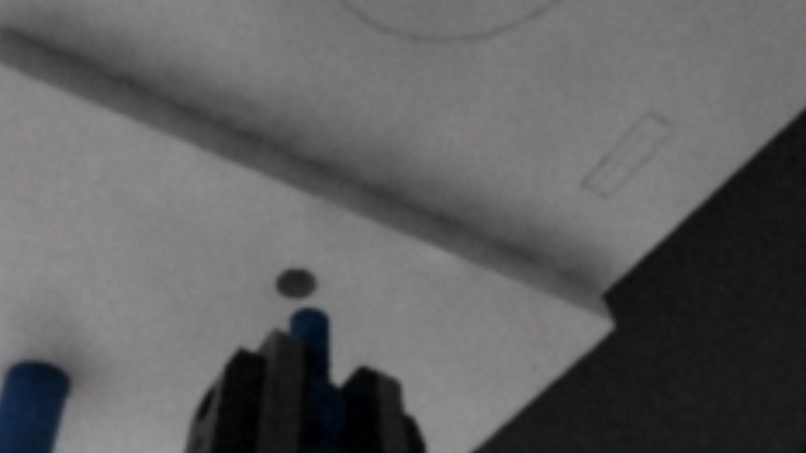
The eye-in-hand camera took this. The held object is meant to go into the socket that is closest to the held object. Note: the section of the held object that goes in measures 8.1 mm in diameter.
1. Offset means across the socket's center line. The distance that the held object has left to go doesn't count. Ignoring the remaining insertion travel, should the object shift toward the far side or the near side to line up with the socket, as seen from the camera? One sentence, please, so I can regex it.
It should shift toward the far side.

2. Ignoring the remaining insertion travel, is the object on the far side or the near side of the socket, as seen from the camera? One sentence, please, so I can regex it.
It is on the near side.

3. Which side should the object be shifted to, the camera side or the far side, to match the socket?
The far side, 6.2 mm.

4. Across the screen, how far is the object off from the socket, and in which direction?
2.3 mm to the right

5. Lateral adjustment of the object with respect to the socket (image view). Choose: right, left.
Left
